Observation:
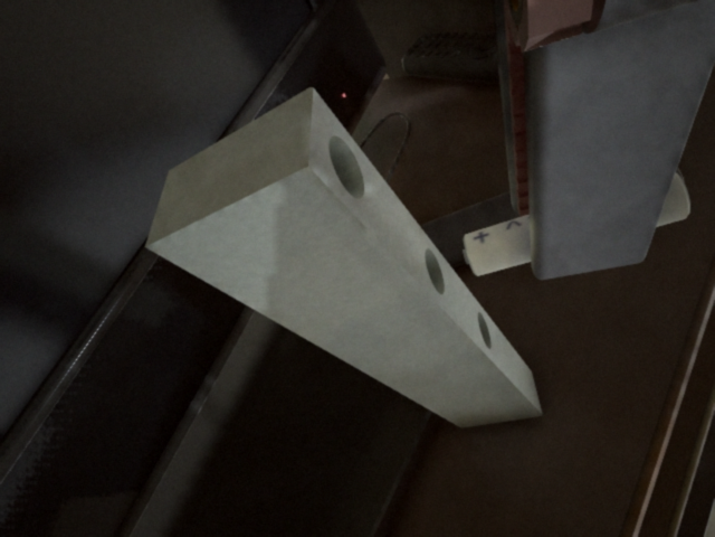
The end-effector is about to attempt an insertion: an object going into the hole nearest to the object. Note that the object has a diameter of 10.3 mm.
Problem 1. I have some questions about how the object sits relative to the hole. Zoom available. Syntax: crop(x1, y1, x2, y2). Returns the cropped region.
crop(380, 170, 570, 360)
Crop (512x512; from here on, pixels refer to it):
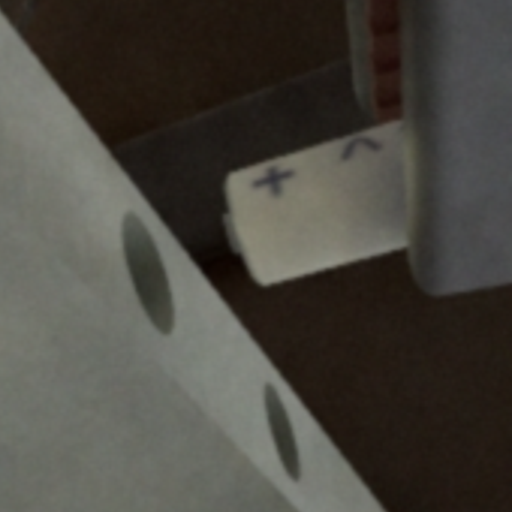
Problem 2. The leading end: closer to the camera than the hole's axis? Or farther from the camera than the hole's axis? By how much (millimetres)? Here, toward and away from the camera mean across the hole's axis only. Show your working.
Leading end at (230, 234), hole at (148, 273)
Gap along the axis ≈ 8.4 mm
Pushed straight in, it lands at (142, 262)
Its miss has a component of 3.1 px closer to the camera
Scale that way ≈ 2.9 px/mm
Offset = 3.1 / 2.9 = 1.1 mm
Answer: closer, 1.1 mm
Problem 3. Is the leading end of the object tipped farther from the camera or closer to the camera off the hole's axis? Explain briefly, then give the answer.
If it were straight, the object would be seen about 79° from end-on
It's seen about 82° from end-on
Its rear end leans 82 - 79 = 3° farther from the camera, so its leading end points closer to the camera
Answer: closer
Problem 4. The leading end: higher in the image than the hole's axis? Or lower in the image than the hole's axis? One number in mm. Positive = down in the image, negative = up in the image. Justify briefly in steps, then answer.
Leading end at (230, 234), hole at (148, 273)
Gap along the axis ≈ 8.4 mm
Pushed straight in, it lands at (142, 262)
Its miss has a component of 11.6 px up in the image
Scale that way ≈ 10.83 px/mm
Offset = 11.6 / 10.83 = 1.1 mm
Answer: -1.1
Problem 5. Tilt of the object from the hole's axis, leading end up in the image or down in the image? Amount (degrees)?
up, 1°
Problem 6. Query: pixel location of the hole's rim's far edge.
(164, 267)
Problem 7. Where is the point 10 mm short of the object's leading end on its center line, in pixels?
(344, 200)
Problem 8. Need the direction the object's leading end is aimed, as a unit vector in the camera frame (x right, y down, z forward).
[-0.89, 0.28, 0.37]
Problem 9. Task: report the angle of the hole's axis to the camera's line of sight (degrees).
75°
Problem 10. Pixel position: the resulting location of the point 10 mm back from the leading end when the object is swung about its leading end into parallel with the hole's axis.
(343, 198)
